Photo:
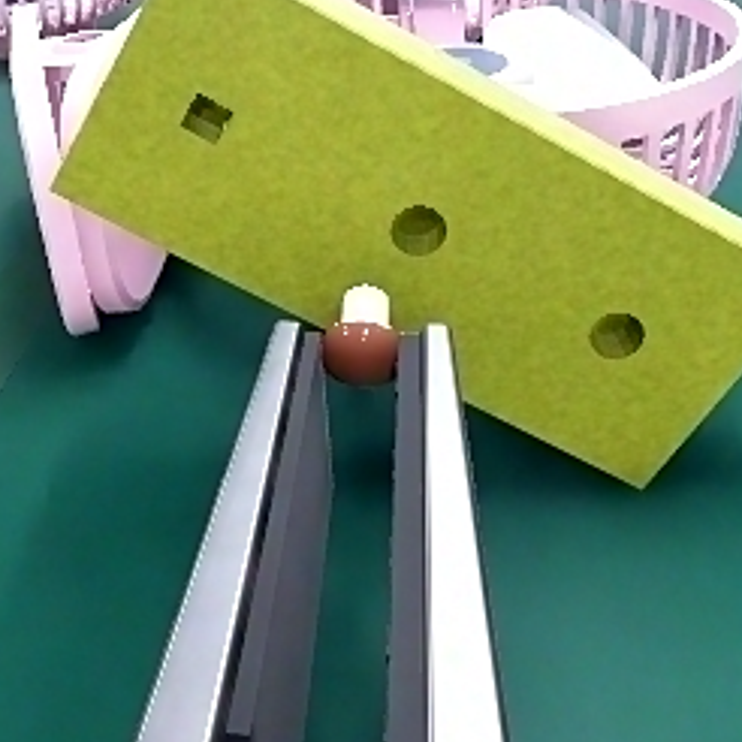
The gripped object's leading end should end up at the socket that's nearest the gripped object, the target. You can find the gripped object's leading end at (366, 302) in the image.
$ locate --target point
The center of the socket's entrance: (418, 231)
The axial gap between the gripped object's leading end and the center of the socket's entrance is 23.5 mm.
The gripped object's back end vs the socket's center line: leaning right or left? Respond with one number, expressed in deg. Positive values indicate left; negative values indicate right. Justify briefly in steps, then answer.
Leading end at (366, 302)
10 mm back along its center line: (362, 357)
If it were straight, that would be at (367, 344)
The difference has a component of 6.6 px left
At about 7.17 px/mm, that's 6.6 / 7.17 = 0.9 mm
Its back end leans asin(0.9 / 10) = 5° that way, so its leading end points right
So: +5

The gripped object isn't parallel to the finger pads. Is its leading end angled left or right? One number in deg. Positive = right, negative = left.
0

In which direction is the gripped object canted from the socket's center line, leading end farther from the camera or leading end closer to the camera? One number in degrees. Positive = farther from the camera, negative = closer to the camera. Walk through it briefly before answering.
If it were straight, the gripped object would be seen about 34° from end-on
It's seen about 48° from end-on
Its back end leans 48 - 34 = 14° farther from the camera, so its leading end points closer to the camera
So: -14

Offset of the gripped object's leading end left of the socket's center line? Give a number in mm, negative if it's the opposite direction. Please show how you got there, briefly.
Leading end at (366, 302), socket at (418, 231)
Gap along the axis ≈ 23.5 mm
Pushed straight in, it lands at (363, 225)
Its miss has a component of 54.3 px left
Scale that way ≈ 5.61 px/mm
Offset = 54.3 / 5.61 = 9.7 mm
So: +9.7

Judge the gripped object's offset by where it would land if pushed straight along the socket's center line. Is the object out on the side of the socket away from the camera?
No

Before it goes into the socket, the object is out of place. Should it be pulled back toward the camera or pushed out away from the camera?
Pushed out

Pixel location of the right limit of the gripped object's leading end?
(388, 301)
